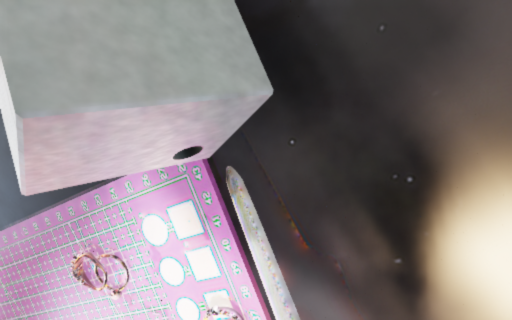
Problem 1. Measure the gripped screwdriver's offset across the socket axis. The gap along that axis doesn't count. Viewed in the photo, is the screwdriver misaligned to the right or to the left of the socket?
Right
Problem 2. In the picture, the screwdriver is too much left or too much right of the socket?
Too much right
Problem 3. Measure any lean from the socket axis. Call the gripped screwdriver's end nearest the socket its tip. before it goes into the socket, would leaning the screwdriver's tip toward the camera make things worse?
no
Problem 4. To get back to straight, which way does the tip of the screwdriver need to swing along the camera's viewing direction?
Toward the camera
